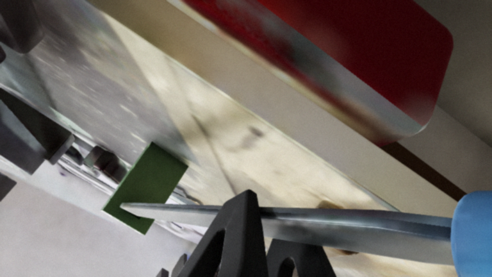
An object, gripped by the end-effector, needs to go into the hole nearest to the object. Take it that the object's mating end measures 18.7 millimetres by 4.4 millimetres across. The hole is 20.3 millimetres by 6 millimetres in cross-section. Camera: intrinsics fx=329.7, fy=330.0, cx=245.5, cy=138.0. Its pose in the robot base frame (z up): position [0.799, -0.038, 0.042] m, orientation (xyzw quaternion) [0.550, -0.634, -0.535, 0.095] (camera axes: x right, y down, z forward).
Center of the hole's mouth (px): (134, 211)
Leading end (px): (130, 209)
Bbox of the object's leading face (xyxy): [119, 202, 141, 216]
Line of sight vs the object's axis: 13°
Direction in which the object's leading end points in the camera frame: [-0.53, 0.15, 0.83]
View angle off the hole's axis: 8°
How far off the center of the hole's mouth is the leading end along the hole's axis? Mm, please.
Unclear from nearly end-on: roughly 0 to 30 mm. A look from the side would help.
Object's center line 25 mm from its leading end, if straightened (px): (134, 209)
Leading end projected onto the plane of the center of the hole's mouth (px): (129, 209)
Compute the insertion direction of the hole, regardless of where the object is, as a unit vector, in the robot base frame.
[-0.56, 0.83, 0.00]
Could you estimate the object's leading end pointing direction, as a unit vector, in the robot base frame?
[-0.48, 0.88, 0.03]
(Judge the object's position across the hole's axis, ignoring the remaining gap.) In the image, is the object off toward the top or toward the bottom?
Top
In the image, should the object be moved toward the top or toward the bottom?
Bottom
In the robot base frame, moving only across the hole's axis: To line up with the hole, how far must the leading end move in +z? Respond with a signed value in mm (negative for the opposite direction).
0
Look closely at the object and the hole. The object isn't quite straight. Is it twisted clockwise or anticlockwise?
anticlockwise
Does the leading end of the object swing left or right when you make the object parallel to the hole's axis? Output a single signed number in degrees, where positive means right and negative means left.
+6
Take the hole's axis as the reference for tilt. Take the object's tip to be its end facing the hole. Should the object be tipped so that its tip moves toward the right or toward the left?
Its tip should move toward the right.
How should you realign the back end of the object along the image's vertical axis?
Tilt it up
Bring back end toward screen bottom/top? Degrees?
Toward screen top, 2°
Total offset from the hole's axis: 5 mm
